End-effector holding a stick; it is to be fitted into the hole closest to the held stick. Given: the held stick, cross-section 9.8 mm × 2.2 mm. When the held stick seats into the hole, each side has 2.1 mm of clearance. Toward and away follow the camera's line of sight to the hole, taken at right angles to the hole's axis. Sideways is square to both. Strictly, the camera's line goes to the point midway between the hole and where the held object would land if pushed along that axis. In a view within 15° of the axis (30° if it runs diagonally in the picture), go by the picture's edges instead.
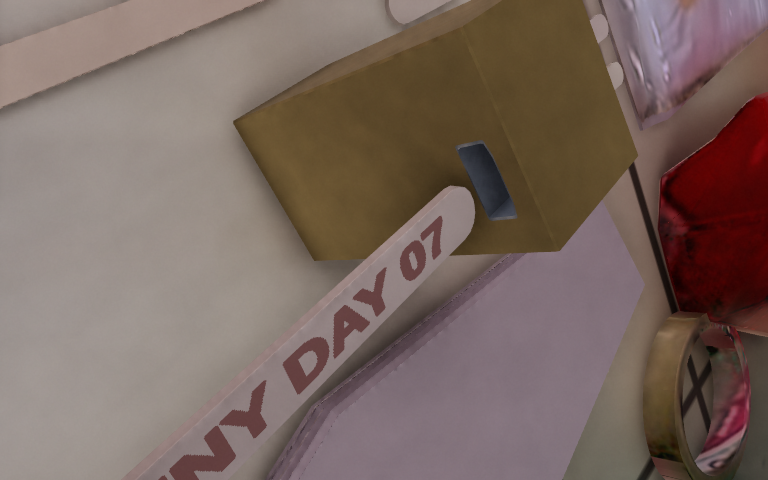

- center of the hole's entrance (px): (487, 181)
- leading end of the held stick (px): (469, 200)
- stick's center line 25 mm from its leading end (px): (379, 286)
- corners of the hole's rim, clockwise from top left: (456, 148), (485, 142), (518, 215), (489, 218)
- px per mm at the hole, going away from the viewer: 4.2
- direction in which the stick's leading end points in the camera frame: [0.62, -0.55, 0.56]
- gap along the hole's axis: 2.6 mm
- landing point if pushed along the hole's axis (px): (477, 192)
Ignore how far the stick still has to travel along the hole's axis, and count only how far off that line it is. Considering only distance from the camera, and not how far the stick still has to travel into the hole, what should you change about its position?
Move it closer to the camera
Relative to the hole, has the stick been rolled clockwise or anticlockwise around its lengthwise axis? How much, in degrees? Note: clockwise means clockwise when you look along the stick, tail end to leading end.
13° clockwise
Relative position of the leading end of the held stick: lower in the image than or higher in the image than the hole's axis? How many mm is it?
0.1 mm lower
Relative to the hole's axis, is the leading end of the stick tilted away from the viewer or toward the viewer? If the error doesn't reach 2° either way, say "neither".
neither
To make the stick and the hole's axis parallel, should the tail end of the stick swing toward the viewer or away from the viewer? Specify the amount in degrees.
0°
